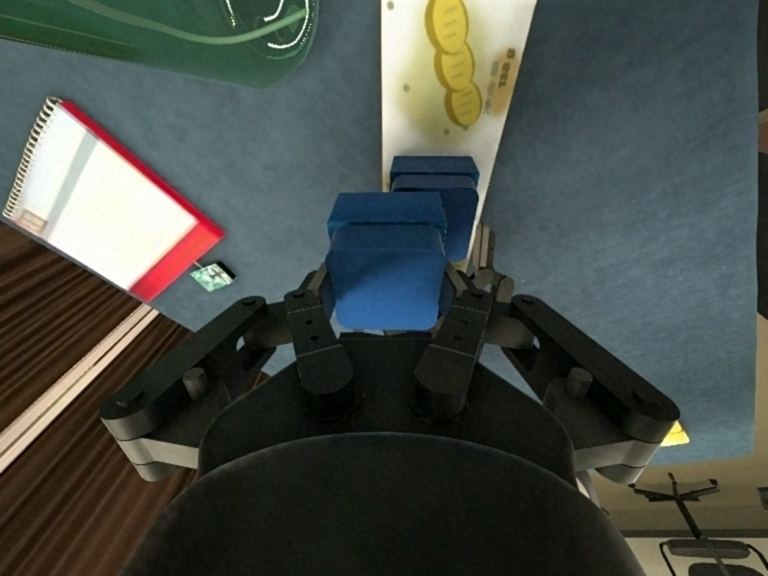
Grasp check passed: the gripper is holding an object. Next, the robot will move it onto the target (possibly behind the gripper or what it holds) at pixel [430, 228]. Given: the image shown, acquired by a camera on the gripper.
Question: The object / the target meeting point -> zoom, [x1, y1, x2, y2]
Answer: [260, 100, 570, 410]
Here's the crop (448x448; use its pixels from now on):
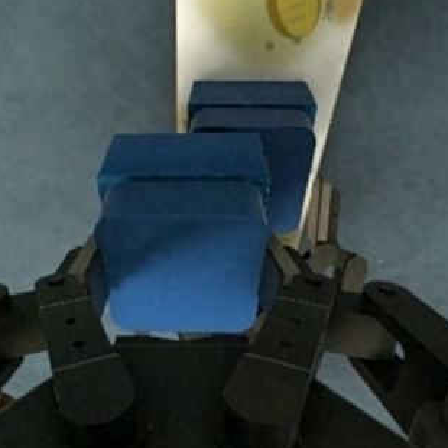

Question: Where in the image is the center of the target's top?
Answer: (246, 185)

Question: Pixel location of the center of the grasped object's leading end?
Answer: (186, 197)

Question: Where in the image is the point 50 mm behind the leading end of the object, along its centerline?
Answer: (182, 265)

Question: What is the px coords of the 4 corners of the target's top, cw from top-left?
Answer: (186, 125), (320, 127), (297, 236), (187, 231)

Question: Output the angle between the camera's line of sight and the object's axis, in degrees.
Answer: 32°

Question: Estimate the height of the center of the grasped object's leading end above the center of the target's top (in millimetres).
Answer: 11 mm

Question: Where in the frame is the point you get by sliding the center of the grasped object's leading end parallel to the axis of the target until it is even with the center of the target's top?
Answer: (188, 186)

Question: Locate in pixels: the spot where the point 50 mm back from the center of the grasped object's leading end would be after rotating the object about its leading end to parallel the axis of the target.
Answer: (174, 263)

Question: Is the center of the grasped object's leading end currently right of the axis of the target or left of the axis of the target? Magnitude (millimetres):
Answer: left, 29 mm

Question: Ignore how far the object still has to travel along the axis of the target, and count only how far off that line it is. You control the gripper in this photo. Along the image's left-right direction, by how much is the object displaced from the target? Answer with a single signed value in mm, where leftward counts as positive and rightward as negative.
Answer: +29 mm

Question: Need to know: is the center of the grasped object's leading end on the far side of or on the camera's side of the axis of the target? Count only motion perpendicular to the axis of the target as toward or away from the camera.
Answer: far side

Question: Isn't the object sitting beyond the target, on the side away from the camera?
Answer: Yes

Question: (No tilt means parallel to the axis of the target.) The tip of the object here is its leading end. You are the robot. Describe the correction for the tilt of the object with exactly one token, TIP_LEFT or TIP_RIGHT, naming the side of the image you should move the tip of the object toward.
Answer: TIP_RIGHT

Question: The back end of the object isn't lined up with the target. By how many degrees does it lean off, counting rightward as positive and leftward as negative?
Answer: +4°

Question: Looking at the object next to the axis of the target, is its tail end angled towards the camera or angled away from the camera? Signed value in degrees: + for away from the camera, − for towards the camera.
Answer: +1

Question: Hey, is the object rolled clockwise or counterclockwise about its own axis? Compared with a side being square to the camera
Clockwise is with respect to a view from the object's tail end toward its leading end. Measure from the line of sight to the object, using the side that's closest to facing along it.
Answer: counterclockwise

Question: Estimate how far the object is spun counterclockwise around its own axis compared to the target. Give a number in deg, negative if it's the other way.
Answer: 0

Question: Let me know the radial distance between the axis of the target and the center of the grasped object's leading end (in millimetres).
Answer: 29 mm
